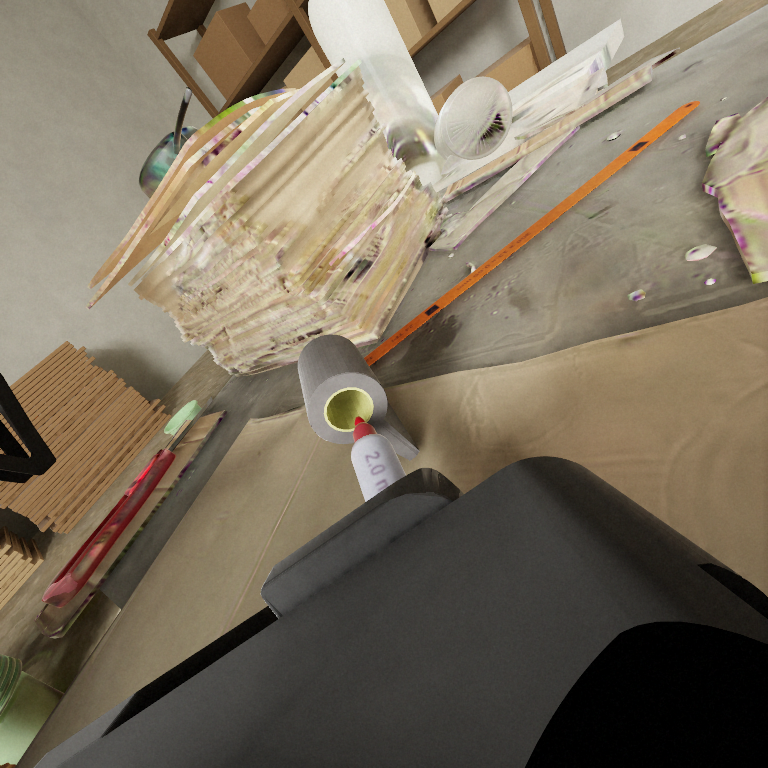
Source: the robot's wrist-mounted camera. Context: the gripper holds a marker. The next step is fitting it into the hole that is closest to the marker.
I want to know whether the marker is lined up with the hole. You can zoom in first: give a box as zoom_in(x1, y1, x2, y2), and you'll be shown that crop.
zoom_in(270, 370, 420, 520)
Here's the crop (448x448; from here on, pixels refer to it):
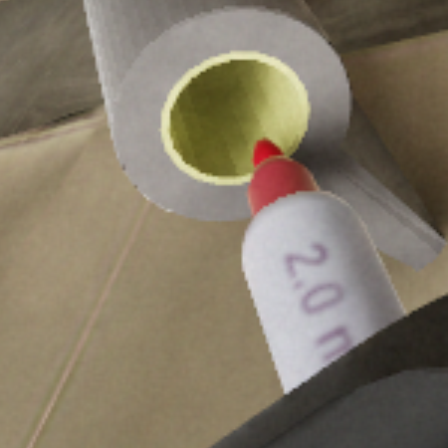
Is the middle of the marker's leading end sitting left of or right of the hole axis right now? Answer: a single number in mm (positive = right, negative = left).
+2
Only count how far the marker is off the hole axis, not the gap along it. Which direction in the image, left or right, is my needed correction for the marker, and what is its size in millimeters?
Left, 2 mm
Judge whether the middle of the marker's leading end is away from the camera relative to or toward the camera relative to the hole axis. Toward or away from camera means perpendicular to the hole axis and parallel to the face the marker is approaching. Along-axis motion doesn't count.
away
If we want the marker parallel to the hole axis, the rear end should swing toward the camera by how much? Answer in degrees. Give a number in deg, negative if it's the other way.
+12.1
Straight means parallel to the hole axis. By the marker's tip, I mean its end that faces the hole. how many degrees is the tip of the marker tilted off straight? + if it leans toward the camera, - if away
+12.1°
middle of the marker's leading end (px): (262, 143)
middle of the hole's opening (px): (236, 120)
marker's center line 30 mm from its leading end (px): (329, 309)
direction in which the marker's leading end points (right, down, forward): [-0.32, -0.59, 0.74]
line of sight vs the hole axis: 31.2°
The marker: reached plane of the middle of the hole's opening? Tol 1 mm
yes
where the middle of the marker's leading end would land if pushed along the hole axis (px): (261, 141)
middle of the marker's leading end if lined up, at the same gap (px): (236, 121)
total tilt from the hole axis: 12.1°
